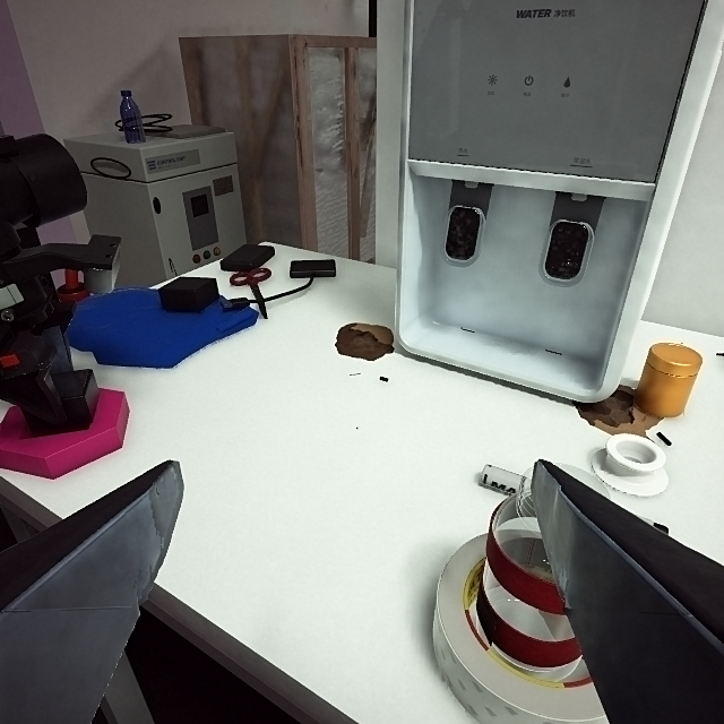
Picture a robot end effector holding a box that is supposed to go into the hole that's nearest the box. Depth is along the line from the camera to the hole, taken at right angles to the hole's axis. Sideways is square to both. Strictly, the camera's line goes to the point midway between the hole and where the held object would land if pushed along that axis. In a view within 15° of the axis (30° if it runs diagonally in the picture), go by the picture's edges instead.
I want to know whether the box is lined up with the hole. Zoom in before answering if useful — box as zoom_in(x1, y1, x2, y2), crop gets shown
zoom_in(0, 350, 150, 500)
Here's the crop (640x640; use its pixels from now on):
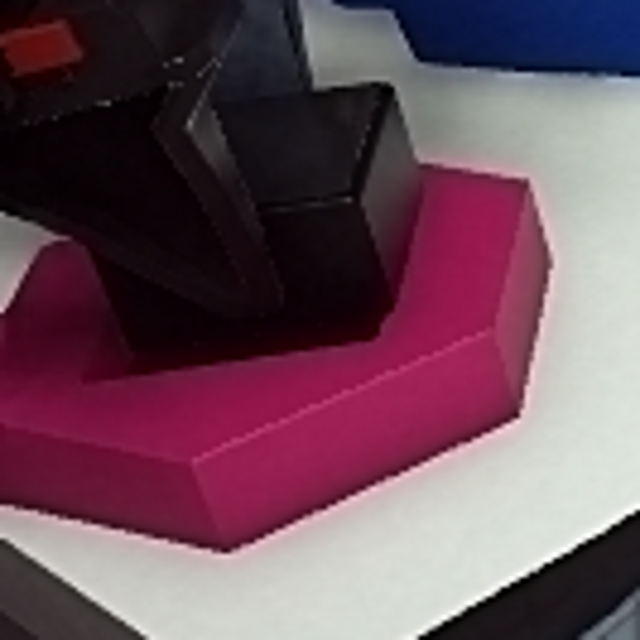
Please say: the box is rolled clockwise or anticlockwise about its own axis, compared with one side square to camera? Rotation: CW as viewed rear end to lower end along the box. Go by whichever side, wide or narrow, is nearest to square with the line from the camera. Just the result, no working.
clockwise
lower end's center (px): (286, 270)
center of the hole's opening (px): (259, 286)
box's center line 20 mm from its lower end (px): (259, 193)
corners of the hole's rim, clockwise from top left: (149, 235), (420, 198), (376, 340), (77, 384)
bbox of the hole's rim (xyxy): [77, 198, 420, 384]
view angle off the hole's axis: 59 deg
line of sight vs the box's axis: 59 deg
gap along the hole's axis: 0.5 mm
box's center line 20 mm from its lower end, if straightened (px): (258, 193)
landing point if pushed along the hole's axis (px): (287, 272)
